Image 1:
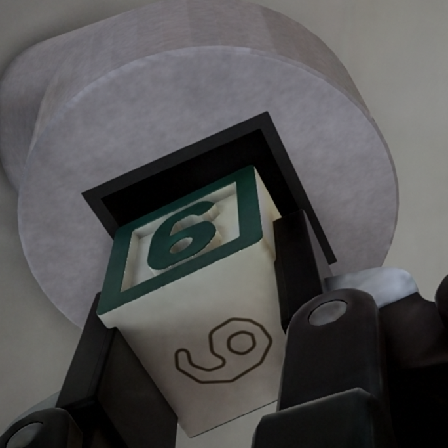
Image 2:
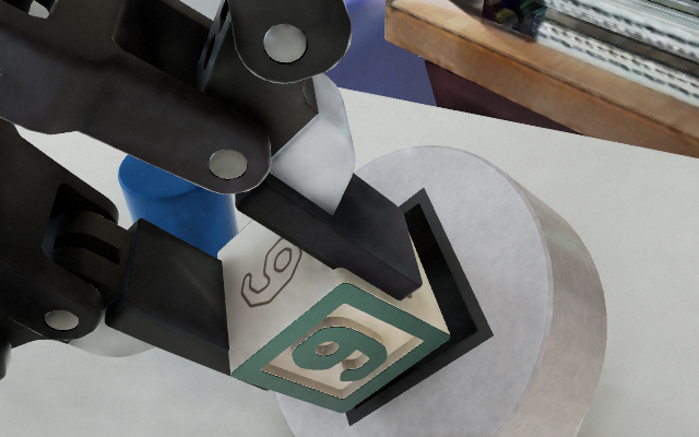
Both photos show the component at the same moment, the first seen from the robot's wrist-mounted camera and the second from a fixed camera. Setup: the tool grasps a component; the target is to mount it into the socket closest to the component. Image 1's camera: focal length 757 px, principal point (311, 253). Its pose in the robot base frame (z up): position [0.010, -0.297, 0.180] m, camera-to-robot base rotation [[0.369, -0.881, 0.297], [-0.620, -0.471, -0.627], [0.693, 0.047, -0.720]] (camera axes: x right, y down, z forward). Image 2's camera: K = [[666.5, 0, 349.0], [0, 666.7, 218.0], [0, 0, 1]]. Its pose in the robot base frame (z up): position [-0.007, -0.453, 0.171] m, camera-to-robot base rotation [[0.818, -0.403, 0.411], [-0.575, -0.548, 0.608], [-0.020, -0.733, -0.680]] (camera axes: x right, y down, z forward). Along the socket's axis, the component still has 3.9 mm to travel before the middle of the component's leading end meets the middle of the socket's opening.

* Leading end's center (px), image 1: (220, 257)
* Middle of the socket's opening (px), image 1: (217, 229)
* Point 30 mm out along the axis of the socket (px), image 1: (231, 329)
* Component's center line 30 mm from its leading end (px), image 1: (223, 346)
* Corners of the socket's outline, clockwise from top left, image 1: (99, 198), (260, 128), (322, 257), (180, 317)
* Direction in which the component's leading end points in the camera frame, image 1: [-0.12, -0.49, 0.86]
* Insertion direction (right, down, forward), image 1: [-0.18, -0.58, 0.79]
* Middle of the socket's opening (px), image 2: (387, 303)
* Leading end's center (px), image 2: (377, 317)
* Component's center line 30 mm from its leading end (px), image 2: (271, 266)
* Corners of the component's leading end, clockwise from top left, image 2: (316, 301), (408, 226), (453, 336), (343, 414)
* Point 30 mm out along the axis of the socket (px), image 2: (292, 267)
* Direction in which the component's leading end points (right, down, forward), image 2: [0.68, 0.41, 0.62]
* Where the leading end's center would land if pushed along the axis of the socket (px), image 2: (388, 321)
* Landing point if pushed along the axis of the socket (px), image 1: (218, 245)
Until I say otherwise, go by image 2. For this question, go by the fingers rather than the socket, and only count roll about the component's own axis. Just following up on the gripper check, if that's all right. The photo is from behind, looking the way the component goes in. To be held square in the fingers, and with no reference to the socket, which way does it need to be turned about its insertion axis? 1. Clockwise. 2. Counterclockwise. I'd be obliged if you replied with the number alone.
1
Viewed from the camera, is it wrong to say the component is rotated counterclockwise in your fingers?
No
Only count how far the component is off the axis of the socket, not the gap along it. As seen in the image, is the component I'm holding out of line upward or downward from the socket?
downward
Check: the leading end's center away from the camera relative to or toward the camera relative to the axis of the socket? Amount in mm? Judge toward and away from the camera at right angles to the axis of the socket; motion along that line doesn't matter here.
Toward, 1.7 mm
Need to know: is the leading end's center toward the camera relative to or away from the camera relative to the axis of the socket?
Toward
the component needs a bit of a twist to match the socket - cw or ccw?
cw
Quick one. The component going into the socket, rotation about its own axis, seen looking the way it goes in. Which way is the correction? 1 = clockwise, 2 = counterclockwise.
1
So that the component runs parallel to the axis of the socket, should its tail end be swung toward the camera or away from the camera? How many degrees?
Toward, 6°
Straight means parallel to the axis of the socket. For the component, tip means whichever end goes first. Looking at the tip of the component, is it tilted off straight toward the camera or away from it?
Toward
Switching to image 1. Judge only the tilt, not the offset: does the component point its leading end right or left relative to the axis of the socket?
Right
